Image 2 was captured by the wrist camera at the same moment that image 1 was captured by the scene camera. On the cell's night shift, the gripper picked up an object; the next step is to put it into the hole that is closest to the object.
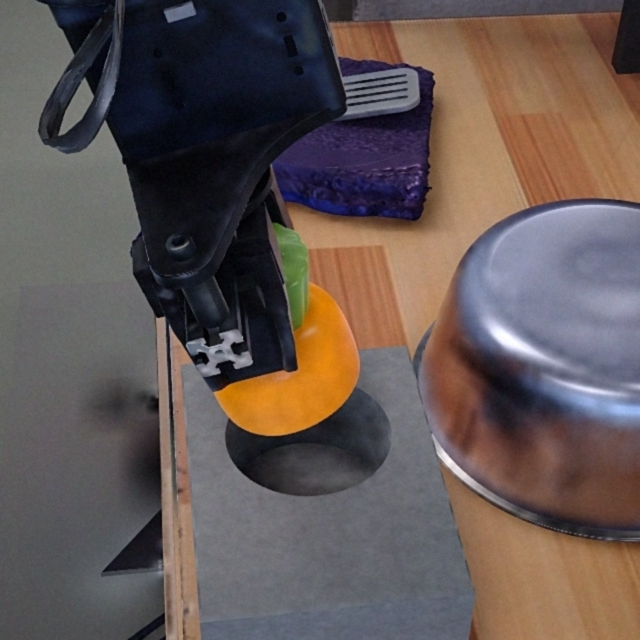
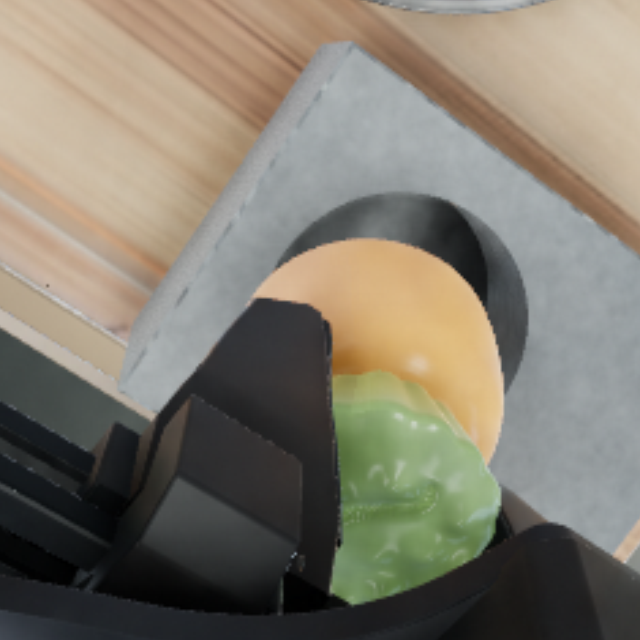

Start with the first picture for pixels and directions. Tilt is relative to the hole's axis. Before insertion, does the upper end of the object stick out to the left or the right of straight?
left

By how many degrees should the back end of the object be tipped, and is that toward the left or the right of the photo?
16°, toward the right.

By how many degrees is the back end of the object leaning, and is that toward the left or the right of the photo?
16°, toward the left.

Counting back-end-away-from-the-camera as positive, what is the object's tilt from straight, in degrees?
-5 degrees

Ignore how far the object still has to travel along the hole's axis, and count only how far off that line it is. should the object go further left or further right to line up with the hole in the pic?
further right

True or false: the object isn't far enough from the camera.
False

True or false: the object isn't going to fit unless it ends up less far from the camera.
True
